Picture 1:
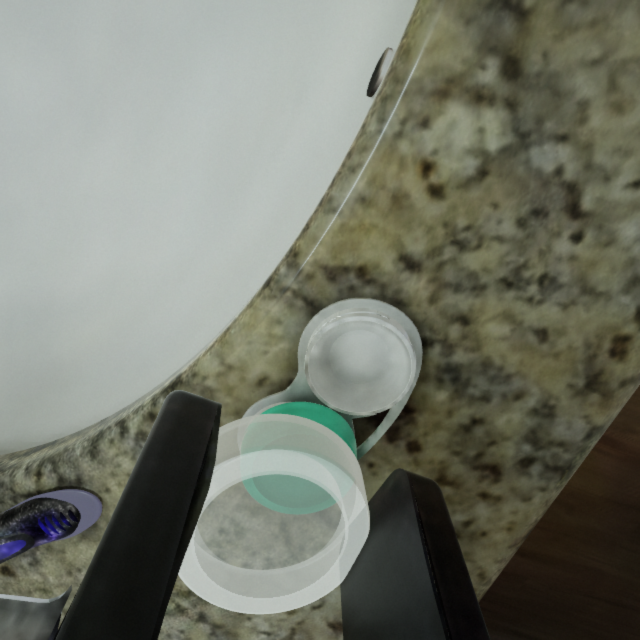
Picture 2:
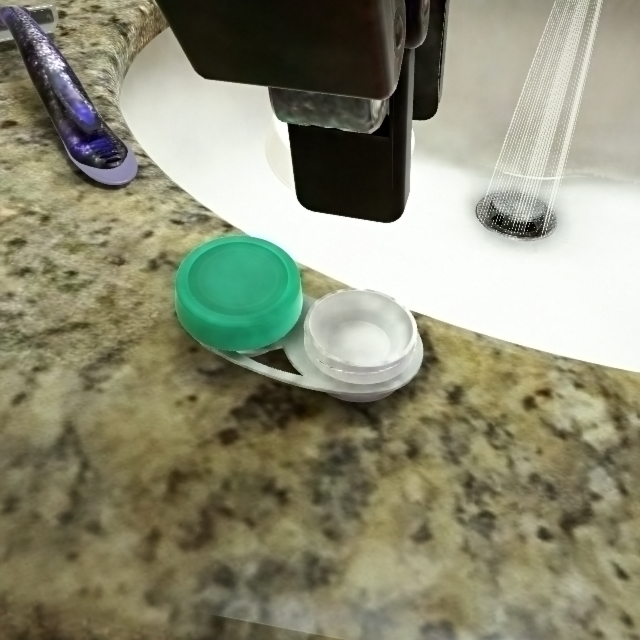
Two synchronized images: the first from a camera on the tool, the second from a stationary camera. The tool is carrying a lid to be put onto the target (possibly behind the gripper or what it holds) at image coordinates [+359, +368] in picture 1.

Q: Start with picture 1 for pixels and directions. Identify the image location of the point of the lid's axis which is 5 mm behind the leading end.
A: [271, 519]
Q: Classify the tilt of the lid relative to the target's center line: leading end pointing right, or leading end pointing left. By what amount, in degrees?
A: 11 degrees left
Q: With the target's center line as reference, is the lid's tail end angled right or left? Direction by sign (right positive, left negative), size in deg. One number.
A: 11
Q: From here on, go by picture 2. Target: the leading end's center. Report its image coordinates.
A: [337, 156]
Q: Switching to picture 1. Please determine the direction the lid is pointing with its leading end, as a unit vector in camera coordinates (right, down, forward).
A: [-0.13, -0.27, 0.95]
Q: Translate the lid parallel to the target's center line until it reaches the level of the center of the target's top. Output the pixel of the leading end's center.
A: [296, 387]
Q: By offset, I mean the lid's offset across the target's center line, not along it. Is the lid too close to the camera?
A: No.
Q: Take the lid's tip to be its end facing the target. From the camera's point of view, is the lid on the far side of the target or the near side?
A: The far side
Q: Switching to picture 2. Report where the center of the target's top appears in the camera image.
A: [361, 324]
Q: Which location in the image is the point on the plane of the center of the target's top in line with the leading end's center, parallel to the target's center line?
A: [326, 284]
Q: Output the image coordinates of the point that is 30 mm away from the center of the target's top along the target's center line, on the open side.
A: [375, 222]
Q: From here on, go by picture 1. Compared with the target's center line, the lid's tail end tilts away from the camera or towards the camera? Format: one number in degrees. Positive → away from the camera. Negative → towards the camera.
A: -6
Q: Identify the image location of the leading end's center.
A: [270, 498]
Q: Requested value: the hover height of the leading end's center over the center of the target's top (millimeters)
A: 36.9
